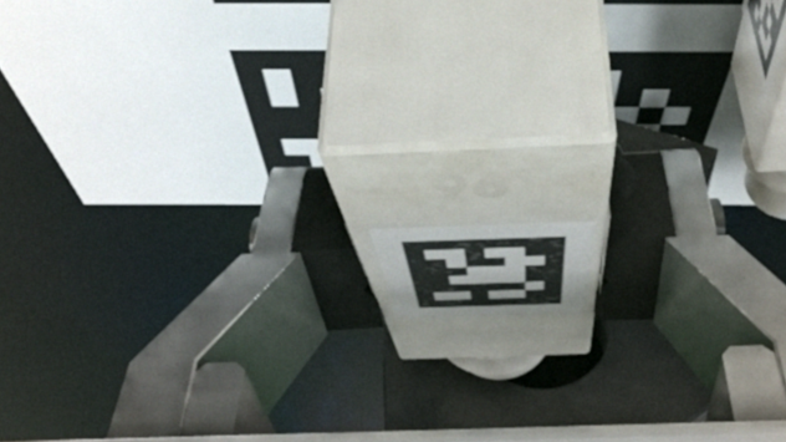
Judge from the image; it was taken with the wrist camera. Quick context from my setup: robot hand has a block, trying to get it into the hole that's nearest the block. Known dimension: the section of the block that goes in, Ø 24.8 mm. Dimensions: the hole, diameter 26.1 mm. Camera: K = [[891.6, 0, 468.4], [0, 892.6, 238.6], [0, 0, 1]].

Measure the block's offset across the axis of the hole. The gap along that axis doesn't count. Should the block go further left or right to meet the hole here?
right
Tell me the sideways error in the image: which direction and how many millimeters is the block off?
Left, 8.1 mm
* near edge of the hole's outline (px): [546, 389]
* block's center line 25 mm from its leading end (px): [492, 272]
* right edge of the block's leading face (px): [552, 327]
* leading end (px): [499, 330]
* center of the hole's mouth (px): [541, 326]
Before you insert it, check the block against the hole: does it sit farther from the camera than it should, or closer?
Closer
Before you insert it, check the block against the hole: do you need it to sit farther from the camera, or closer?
Farther
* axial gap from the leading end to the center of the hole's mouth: 3.0 mm
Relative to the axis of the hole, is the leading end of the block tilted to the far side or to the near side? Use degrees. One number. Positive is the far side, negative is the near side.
+5
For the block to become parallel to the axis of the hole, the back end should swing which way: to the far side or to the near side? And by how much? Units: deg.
5 degrees to the far side
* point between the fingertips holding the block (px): [484, 188]
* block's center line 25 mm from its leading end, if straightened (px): [491, 261]
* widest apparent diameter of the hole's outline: 135 px
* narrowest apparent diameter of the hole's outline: 120 px
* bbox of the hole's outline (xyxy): [474, 268, 609, 388]
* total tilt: 5 degrees
